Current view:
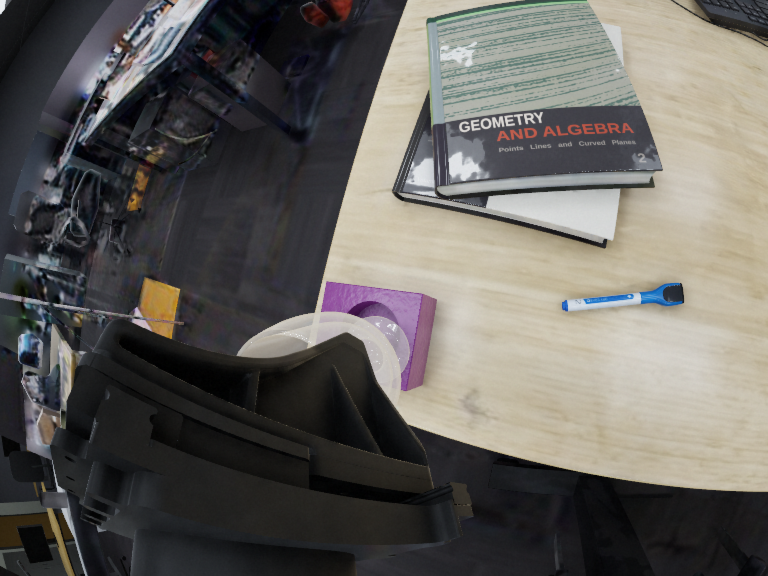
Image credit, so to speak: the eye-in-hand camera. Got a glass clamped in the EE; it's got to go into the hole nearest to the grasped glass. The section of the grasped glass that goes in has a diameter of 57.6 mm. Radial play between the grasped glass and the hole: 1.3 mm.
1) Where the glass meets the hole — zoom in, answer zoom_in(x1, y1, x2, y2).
zoom_in(330, 260, 520, 450)
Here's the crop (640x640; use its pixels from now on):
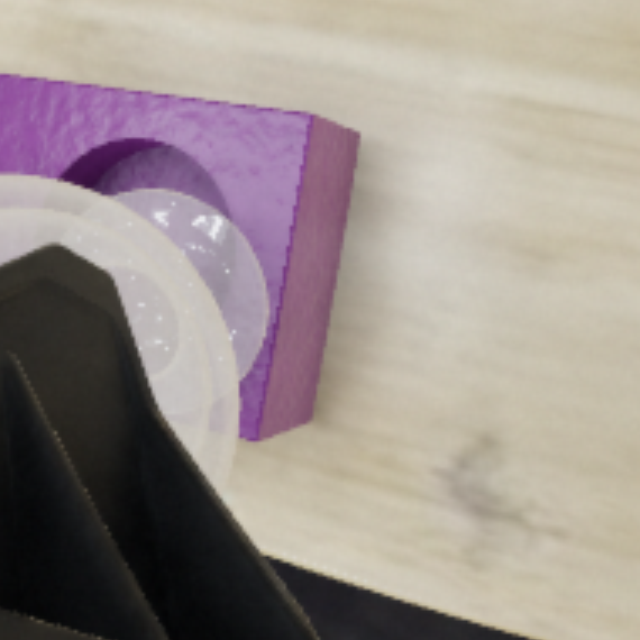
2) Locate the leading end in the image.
(157, 301)
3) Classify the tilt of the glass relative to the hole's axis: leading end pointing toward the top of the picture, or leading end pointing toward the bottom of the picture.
Up
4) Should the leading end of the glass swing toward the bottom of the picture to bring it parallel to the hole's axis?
Yes
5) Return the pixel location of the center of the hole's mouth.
(130, 250)
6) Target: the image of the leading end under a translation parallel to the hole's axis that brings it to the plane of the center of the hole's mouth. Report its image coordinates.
(172, 300)
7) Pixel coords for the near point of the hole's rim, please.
(235, 249)
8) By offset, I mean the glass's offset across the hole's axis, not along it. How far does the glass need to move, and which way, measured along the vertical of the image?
13.1 mm toward the top
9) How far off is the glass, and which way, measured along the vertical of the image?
13.1 mm toward the bottom
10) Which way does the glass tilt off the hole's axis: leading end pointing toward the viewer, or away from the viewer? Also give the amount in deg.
Away, 7°
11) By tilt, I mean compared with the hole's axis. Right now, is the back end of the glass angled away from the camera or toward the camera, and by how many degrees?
Toward the camera, 7 degrees
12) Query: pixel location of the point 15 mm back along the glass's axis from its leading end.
(137, 315)
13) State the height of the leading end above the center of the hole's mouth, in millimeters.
8.7 mm
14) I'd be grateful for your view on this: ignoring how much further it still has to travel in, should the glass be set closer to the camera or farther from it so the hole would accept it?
farther
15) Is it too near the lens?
Yes
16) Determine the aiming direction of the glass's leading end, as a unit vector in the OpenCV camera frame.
[0.30, -0.05, 0.95]
